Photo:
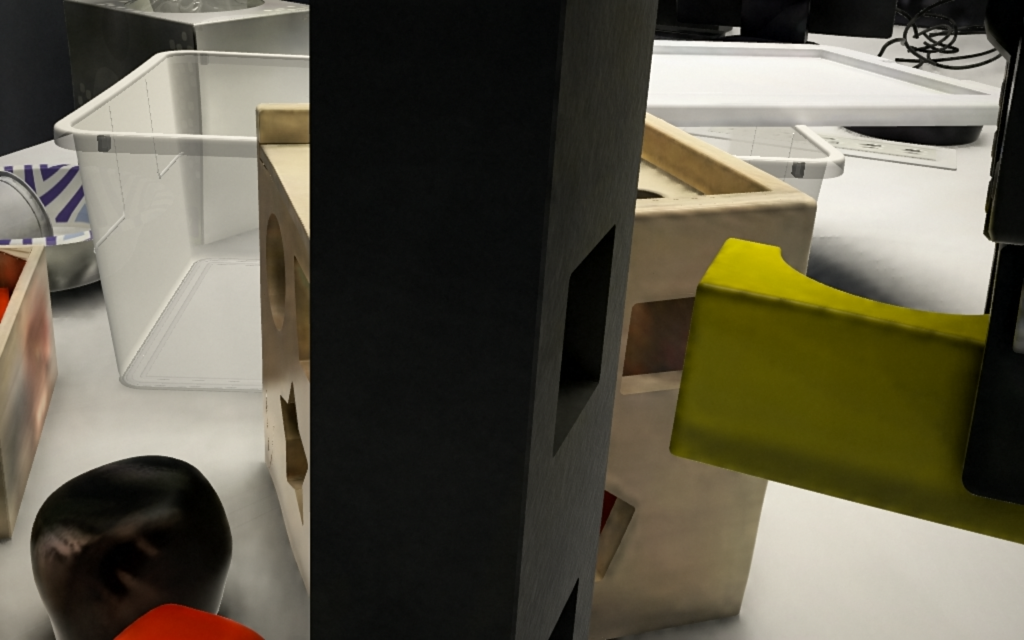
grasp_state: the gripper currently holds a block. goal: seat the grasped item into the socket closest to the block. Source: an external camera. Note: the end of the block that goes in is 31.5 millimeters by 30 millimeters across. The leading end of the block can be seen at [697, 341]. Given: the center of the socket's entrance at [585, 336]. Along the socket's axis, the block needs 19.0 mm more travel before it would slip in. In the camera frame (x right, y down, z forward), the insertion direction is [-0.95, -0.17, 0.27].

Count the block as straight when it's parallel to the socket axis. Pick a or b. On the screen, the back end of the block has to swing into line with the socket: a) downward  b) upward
b
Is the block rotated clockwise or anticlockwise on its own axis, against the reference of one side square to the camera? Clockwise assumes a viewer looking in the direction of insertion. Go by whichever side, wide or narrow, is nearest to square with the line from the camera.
anticlockwise
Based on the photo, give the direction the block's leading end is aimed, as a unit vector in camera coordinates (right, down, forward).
[-0.94, -0.21, 0.28]
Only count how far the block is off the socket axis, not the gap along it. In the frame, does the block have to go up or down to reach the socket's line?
It has to go down in the frame.
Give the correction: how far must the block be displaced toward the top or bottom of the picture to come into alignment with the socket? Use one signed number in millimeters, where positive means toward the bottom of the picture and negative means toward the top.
+2.7 mm
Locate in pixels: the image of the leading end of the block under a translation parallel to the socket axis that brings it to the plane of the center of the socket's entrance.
[592, 322]
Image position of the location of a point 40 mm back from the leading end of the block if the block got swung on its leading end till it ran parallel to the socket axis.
[938, 385]
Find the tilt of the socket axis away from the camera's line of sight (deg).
78°
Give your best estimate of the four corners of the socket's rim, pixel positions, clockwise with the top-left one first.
[616, 223], [599, 387], [552, 459], [568, 273]
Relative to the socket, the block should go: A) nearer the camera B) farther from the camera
A
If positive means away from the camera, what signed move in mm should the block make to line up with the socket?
-4.0 mm
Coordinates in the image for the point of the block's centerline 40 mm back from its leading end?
[936, 392]
